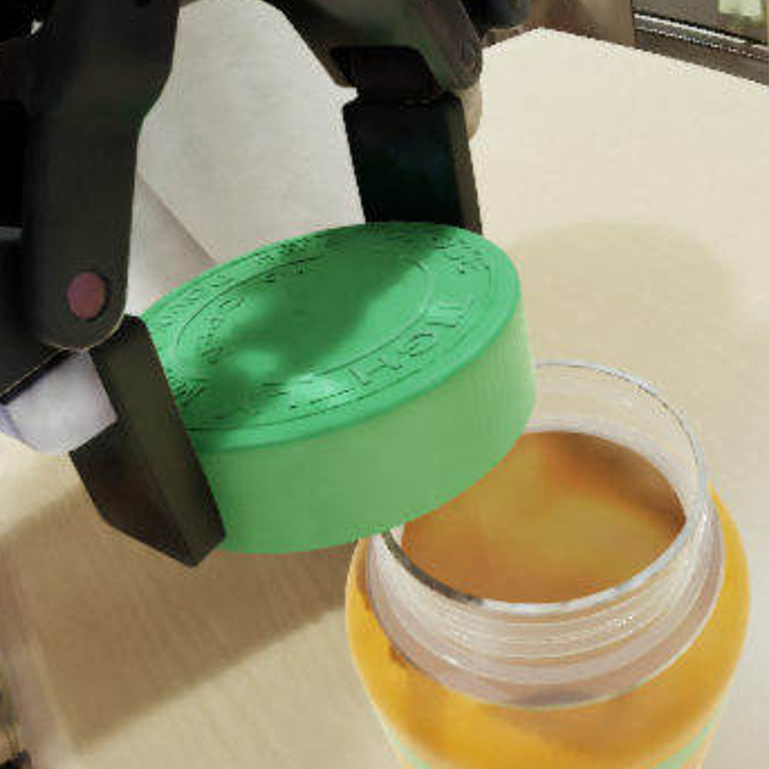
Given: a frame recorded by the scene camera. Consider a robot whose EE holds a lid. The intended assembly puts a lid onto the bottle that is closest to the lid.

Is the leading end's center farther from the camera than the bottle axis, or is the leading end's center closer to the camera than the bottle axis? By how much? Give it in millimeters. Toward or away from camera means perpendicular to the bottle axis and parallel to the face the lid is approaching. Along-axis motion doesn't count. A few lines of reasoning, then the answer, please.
Leading end at (327, 404), bottle at (539, 468)
Gap along the axis ≈ 21.0 mm
Pushed straight on, it lands at (356, 487)
Its miss has a component of 22.0 px farther from the camera
Scale that way ≈ 4.02 px/mm
Offset = 22.0 / 4.02 = 5.5 mm
=> farther, 5.5 mm
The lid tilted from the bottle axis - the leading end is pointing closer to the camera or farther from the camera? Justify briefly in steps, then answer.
If it were straight, the lid would be seen about 51° from end-on
It's seen about 59° from end-on
Its rear end leans 59 - 51 = 8° farther from the camera, so its leading end points closer to the camera
=> closer
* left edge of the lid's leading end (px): (135, 450)
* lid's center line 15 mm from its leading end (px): (302, 327)
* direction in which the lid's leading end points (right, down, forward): [0.29, 0.78, 0.55]
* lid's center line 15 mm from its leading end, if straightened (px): (302, 334)
